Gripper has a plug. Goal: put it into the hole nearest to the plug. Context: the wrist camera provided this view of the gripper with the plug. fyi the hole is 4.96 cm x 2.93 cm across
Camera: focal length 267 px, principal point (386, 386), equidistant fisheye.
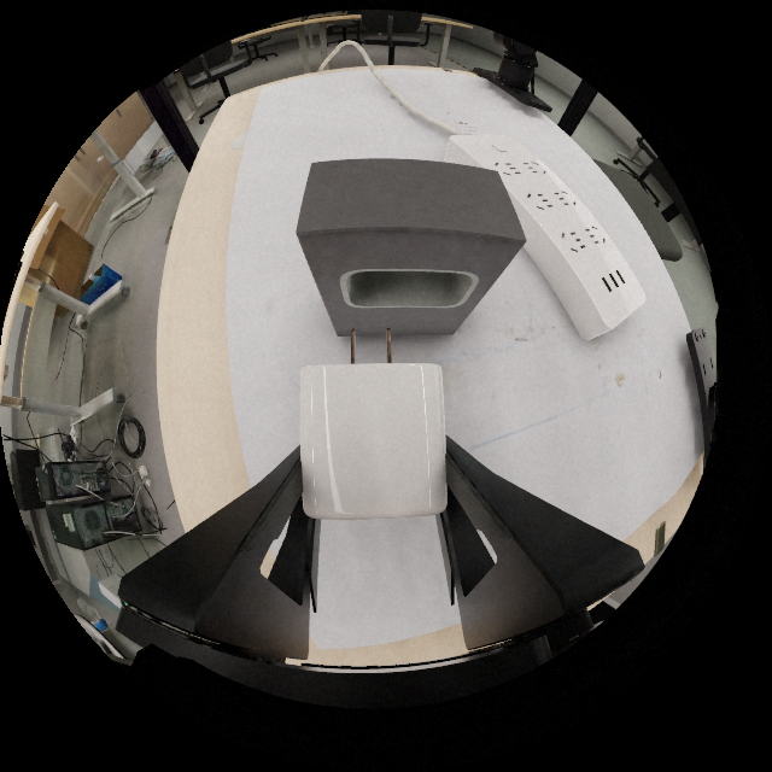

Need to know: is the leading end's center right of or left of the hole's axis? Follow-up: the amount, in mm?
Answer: Left, 15 mm
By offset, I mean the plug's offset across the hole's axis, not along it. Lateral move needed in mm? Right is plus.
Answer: 15 mm
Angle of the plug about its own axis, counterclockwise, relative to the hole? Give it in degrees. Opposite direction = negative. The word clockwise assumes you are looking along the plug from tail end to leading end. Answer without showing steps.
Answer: -2
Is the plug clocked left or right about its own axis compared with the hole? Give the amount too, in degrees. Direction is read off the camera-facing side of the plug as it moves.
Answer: Right, 2 deg
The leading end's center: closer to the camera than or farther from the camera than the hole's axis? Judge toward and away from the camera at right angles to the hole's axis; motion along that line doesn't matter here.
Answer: Closer
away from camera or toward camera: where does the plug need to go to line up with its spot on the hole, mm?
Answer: away from camera, 4 mm
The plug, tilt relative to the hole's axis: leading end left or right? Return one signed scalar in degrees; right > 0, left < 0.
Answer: 0
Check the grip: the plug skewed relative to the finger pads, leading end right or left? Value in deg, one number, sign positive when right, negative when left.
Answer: 2
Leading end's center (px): (370, 328)
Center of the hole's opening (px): (408, 290)
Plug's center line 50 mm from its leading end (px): (373, 466)
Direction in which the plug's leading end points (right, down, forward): [-0.03, -0.98, 0.18]
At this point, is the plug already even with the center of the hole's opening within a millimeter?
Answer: No
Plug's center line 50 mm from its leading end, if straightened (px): (374, 466)
